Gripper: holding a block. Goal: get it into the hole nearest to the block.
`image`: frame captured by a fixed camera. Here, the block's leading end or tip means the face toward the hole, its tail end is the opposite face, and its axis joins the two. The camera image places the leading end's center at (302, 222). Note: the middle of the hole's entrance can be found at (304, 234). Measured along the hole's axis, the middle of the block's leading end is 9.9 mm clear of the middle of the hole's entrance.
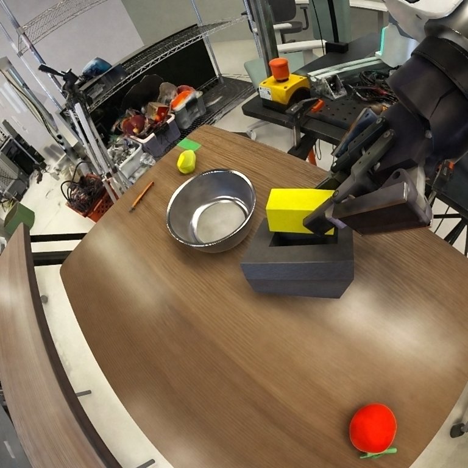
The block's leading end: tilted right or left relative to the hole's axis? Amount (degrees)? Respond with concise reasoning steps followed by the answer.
Leading end at (302, 222)
20 mm back along its center line: (302, 206)
If it were straight, that would be at (298, 203)
The difference has a component of 2.6 px right
At about 1.09 px/mm, that's 2.6 / 1.09 = 2.4 mm
Its tail end leans asin(2.4 / 20) = 7° that way, so its leading end points left
=> 7 degrees left

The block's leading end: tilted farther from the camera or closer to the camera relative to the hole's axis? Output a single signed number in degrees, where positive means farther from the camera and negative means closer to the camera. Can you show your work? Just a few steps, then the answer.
If it were straight, the block would be seen about 59° from end-on
It's seen about 45° from end-on
Its tail end leans 59 - 45 = 14° closer to the camera, so its leading end points farther from the camera
=> +14

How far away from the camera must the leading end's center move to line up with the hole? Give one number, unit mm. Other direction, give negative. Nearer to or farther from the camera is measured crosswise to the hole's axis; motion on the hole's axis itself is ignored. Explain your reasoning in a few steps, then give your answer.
Leading end at (302, 222), hole at (304, 234)
Gap along the axis ≈ 9.9 mm
Pushed straight in, it lands at (304, 230)
Its miss has a component of 3.3 px farther from the camera
Scale that way ≈ 0.57 px/mm
Offset = 3.3 / 0.57 = 5.8 mm
=> -5.8

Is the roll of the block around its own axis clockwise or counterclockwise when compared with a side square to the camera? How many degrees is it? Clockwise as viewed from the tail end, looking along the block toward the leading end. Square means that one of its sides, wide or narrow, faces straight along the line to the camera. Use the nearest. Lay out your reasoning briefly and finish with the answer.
Across its leading end, its midline runs from (272, 220) to (333, 223)
Square to the camera, that would run from (272, 223) to (333, 221)
So it's rolled about 7° clockwise
=> 7 degrees clockwise

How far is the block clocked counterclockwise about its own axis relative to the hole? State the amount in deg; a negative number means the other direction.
+1
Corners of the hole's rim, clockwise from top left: (277, 226), (338, 222), (337, 243), (268, 246)
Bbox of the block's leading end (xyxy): [269, 211, 333, 235]
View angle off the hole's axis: 56 degrees
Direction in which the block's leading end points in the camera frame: [0.24, 0.68, 0.70]
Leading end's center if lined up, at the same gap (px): (302, 225)
